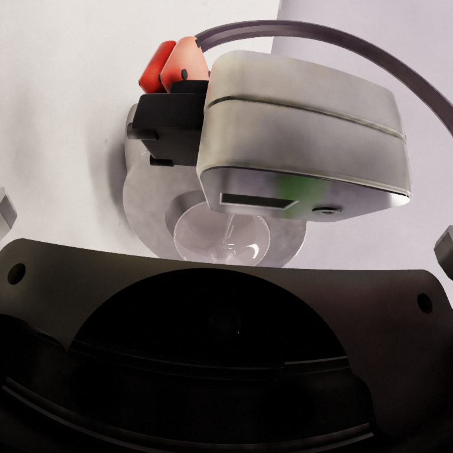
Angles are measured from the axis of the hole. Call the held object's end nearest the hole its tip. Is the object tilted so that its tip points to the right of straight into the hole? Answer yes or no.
no
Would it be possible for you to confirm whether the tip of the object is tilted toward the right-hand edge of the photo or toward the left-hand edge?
It is tilted toward the left-hand edge.
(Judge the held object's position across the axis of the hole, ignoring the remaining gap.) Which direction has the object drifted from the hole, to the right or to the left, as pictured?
It has drifted to the right.
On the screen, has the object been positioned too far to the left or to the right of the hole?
It has been positioned too far to the right.
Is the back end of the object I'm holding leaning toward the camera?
Yes.
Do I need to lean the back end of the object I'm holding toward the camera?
No.
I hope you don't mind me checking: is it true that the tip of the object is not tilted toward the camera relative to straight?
Yes
